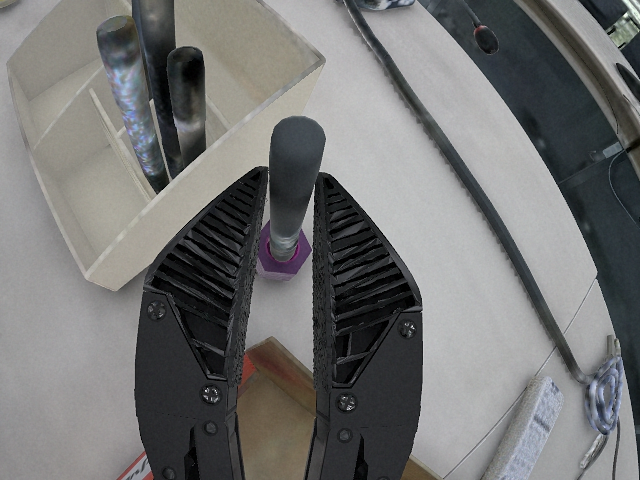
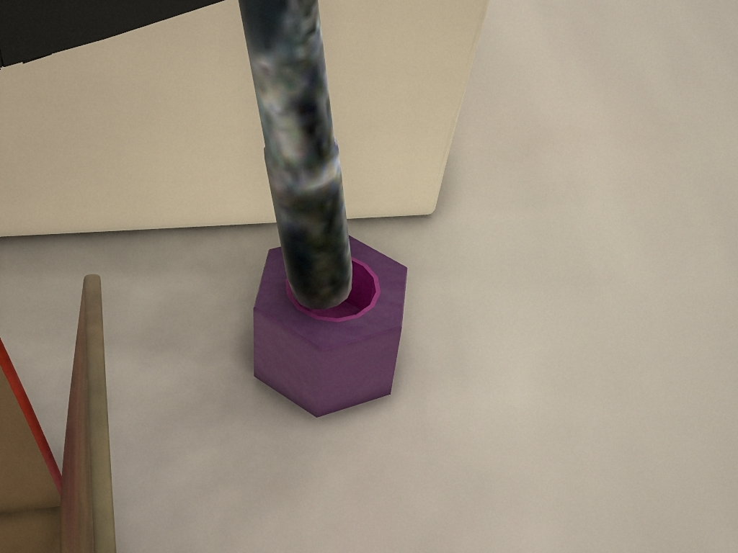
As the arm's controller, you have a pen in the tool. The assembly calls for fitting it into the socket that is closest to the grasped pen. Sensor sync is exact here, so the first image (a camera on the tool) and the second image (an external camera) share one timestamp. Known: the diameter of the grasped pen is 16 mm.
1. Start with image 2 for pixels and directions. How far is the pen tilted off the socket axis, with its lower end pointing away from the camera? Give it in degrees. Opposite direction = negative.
-1.3

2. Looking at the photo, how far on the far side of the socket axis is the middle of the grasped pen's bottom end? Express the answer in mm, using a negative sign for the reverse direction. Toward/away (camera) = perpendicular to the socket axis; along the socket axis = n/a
-3.3

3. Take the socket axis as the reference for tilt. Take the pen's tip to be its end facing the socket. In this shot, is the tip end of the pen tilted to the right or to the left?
It's tilted to the right.

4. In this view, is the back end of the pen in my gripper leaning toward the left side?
Yes
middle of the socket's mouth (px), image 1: (282, 246)
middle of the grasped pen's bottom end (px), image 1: (282, 251)
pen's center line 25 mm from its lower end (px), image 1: (283, 243)
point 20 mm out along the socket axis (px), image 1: (288, 237)
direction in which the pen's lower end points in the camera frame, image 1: [-0.14, 0.23, 0.96]
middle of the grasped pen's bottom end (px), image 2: (322, 291)
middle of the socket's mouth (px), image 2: (333, 286)
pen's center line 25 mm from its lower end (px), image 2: (310, 212)
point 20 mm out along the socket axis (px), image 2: (338, 226)
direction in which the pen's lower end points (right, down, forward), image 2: [0.07, 0.72, 0.69]
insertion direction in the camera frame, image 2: [-0.09, 0.70, 0.71]
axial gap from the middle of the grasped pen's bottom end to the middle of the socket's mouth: 1.2 mm
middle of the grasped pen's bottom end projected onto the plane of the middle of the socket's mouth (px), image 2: (322, 294)
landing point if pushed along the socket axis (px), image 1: (281, 252)

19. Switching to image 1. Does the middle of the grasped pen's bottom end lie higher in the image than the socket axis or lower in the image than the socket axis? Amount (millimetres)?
4.1 mm lower
